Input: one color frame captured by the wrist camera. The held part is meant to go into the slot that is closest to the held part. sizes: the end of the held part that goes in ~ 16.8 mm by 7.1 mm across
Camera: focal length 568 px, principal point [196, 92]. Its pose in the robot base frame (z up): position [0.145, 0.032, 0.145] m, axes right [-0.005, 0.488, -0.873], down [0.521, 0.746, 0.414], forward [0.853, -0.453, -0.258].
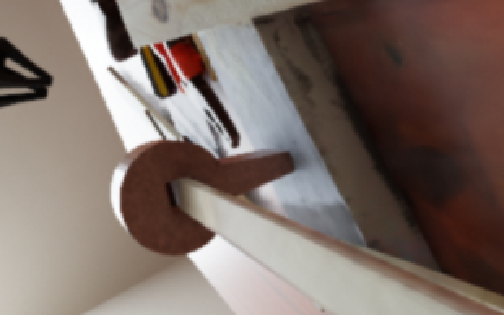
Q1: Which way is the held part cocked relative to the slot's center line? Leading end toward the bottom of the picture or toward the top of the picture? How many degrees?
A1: 1.0° up
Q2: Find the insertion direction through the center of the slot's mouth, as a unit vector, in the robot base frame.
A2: [0.86, -0.50, 0.00]
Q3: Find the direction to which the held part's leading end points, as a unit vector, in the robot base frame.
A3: [0.86, -0.51, -0.04]
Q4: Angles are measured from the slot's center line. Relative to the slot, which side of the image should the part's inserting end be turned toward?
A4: Left
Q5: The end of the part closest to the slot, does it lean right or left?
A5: It leans right.
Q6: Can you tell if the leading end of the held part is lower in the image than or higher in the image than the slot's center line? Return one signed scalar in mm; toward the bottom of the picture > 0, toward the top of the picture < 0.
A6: -2
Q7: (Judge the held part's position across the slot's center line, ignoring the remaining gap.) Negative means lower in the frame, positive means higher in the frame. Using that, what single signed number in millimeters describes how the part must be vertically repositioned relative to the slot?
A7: -2 mm
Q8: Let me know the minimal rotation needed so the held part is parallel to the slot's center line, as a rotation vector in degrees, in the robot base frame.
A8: [-1, -2, 0]
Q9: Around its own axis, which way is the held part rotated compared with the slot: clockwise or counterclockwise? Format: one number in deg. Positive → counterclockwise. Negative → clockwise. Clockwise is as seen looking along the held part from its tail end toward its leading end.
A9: -10.0
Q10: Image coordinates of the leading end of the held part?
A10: [184, 193]
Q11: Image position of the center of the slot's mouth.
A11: [176, 197]
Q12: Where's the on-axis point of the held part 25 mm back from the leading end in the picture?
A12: [194, 199]
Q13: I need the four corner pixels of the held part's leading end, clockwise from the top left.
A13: [176, 178], [188, 177], [191, 207], [179, 209]
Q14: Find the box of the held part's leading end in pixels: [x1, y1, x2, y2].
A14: [176, 177, 191, 209]
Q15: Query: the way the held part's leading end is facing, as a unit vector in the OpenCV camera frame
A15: [-0.22, 0.06, 0.97]
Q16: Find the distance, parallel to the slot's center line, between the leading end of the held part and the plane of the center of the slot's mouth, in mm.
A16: Unclear when looking along the axis: roughly 0 to 20 mm. A side view would settle it.
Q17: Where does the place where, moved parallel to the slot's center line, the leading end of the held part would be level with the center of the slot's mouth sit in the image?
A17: [184, 193]
